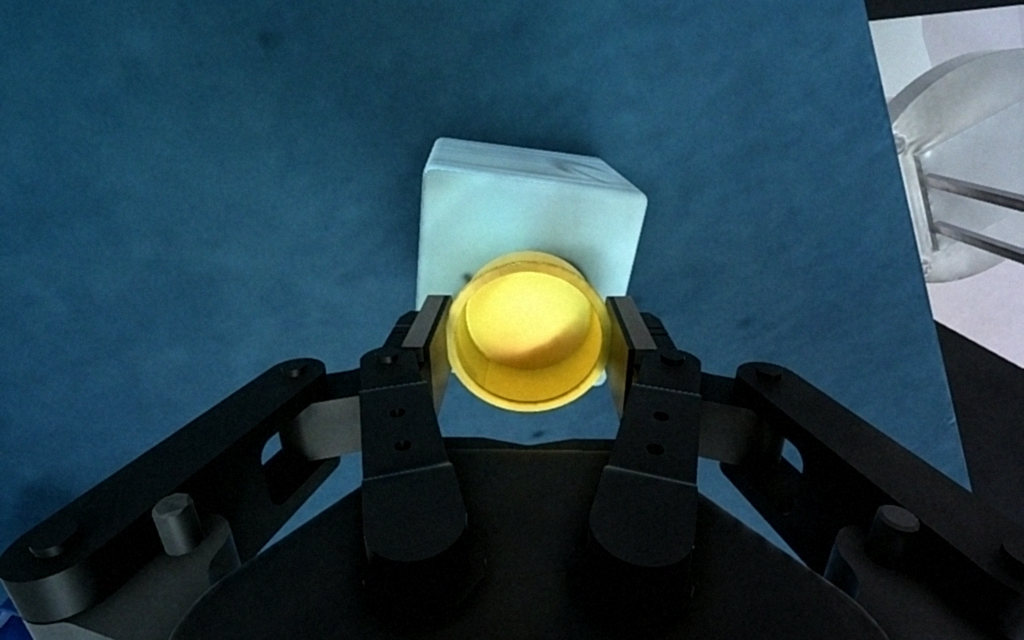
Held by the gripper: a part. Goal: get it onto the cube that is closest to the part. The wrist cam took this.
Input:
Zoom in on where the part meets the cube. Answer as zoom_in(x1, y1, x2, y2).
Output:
zoom_in(390, 140, 780, 530)
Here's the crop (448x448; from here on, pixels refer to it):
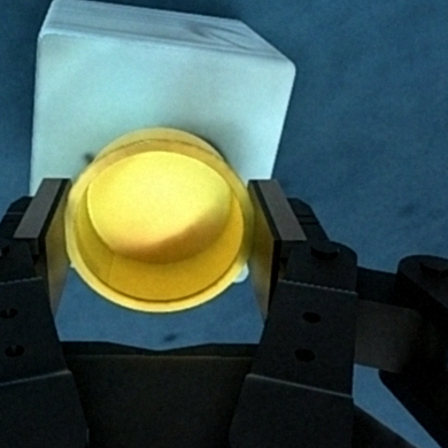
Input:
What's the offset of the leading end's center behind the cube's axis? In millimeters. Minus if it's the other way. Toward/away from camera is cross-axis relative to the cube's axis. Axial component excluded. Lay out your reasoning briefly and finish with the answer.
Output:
Leading end at [158, 199], cube at [154, 171]
Gap along the axis ≈ 11.9 mm
Pushed straight on, it lands at [154, 182]
Its miss has a component of 10.4 px away from the viewer
Scale that way ≈ 3.19 px/mm
Offset = 10.4 / 3.19 = 3.3 mm
Final answer: 3.3
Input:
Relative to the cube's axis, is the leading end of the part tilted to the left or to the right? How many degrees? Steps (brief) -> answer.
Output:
Leading end at [158, 199]
10 mm back along its center line: [158, 216]
If it were straight, that would be at [162, 216]
The difference has a component of 3.6 px to the left
At about 3.91 px/mm, that's 3.6 / 3.91 = 0.9 mm
Its tail end leans asin(0.9 / 10) = 5° that way, so its leading end points to the right
Final answer: 5° right
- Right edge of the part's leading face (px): [234, 185]
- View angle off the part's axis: 25°
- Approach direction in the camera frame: [-0.07, -0.43, 0.90]
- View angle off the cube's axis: 23°
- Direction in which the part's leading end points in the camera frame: [0.03, -0.43, 0.90]
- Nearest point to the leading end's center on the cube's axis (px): [158, 188]
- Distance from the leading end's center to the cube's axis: 3.3 mm
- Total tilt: 6°
